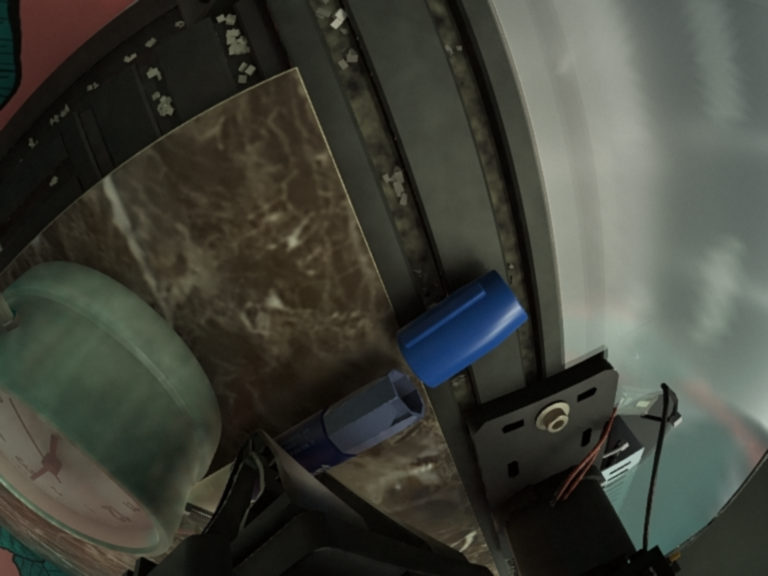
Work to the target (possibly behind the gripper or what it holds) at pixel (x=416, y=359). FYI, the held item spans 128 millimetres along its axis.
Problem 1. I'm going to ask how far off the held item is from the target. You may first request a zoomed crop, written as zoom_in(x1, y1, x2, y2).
zoom_in(260, 270, 490, 500)
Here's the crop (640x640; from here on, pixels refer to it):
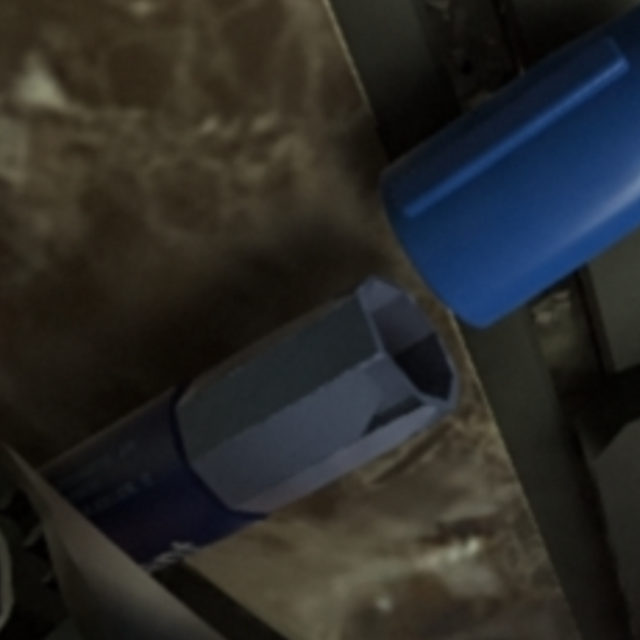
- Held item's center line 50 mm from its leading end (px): [107, 511]
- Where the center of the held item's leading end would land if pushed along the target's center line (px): [464, 306]
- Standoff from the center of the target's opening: 7.2 mm
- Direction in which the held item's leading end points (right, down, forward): [0.77, -0.58, -0.26]
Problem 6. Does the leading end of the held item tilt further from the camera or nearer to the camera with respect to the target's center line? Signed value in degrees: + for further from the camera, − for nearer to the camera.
-2
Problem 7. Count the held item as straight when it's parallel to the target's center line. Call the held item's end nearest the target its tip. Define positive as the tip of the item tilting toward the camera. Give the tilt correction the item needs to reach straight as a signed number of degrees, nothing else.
-2
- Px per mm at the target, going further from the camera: 2.5
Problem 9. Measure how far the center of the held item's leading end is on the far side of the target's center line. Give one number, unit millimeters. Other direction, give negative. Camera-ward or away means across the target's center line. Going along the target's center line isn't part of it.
-2.4
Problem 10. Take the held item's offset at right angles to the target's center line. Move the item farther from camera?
Yes
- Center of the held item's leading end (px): [411, 339]
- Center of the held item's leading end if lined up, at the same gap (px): [383, 282]
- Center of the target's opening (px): [434, 248]
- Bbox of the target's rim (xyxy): [381, 176, 484, 321]
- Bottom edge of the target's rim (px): [481, 321]
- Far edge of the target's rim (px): [454, 238]
